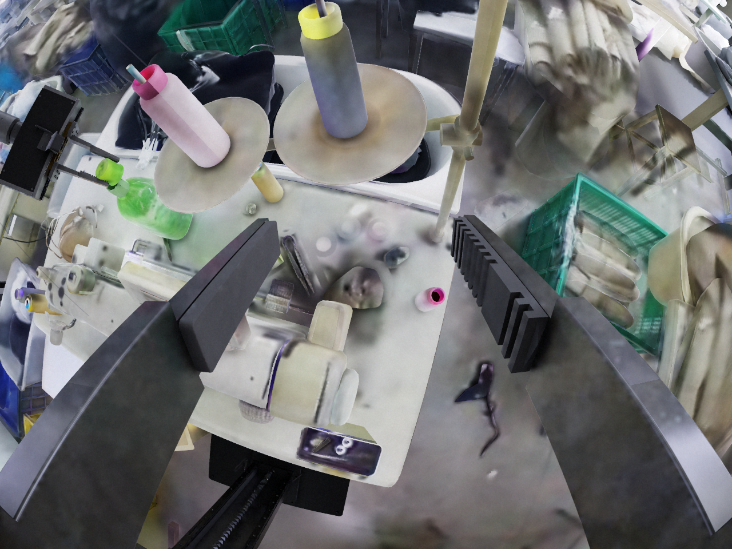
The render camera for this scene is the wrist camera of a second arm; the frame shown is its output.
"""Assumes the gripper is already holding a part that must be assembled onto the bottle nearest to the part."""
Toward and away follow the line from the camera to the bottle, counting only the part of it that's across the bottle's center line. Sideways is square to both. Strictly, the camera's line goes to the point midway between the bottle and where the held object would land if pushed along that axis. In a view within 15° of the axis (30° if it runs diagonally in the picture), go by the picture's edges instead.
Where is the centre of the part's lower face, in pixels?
(116, 175)
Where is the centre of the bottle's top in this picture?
(112, 182)
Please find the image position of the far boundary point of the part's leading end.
(111, 172)
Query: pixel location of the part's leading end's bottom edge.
(110, 185)
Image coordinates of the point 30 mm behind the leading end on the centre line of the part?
(104, 167)
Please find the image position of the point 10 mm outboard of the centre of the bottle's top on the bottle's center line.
(108, 180)
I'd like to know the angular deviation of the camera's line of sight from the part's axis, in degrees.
54°
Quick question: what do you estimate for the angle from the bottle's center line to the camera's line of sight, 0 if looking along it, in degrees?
53°
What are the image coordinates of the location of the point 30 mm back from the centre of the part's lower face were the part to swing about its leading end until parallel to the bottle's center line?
(104, 167)
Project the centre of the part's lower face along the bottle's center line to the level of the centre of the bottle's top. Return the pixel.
(117, 175)
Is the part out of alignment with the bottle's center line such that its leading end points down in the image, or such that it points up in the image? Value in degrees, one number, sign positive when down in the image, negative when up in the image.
-1
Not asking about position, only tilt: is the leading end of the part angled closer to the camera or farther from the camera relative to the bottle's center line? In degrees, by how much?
closer, 1°
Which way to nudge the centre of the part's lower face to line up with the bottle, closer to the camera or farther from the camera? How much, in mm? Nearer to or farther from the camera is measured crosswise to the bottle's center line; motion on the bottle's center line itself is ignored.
Can't tell exactly from this view: probably between 5 mm closer and 8 mm farther. I'd look again from closer, or from another side.
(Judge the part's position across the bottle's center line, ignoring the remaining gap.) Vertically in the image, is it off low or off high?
High
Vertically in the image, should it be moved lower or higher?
Lower
